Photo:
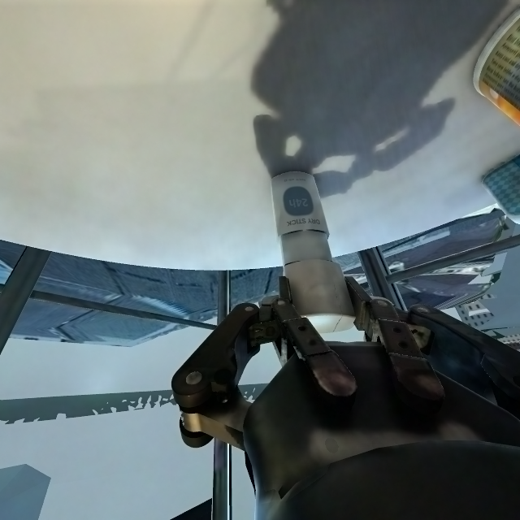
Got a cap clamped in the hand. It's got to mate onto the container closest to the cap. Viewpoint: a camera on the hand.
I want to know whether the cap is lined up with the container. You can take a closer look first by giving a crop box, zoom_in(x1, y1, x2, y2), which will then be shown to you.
zoom_in(260, 250, 380, 370)
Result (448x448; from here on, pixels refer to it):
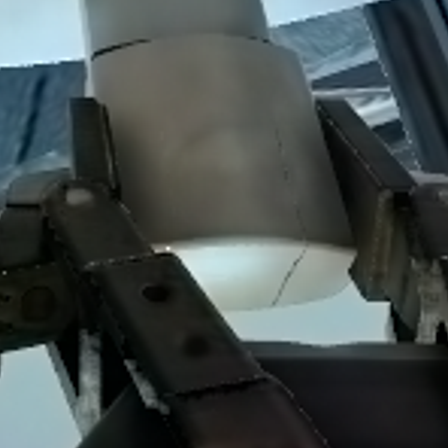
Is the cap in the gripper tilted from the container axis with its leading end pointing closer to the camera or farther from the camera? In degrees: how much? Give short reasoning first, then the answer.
If it were straight, the cap would be seen about 65° from end-on
It's seen about 53° from end-on
Its tail end leans 65 - 53 = 12° closer to the camera, so its leading end points farther from the camera
Final answer: 12 degrees farther
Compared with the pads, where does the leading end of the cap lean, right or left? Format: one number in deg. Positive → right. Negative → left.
-1
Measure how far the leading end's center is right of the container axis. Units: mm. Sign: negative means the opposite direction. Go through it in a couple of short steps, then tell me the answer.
Leading end at (190, 79), container at (178, 64)
Gap along the axis ≈ 4.1 mm
Pushed straight on, it lands at (187, 63)
Its miss has a component of 8.5 px right
Scale that way ≈ 4.68 px/mm
Offset = 8.5 / 4.68 = 1.8 mm
Final answer: 1.8
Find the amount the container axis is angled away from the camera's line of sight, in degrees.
64
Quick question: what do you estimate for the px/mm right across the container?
4.7
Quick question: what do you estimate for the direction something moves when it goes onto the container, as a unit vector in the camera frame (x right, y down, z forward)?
[-0.06, -0.86, 0.50]
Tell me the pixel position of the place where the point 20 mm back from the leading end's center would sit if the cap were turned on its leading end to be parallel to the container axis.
(207, 167)
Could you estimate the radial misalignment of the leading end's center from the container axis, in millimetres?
1.8
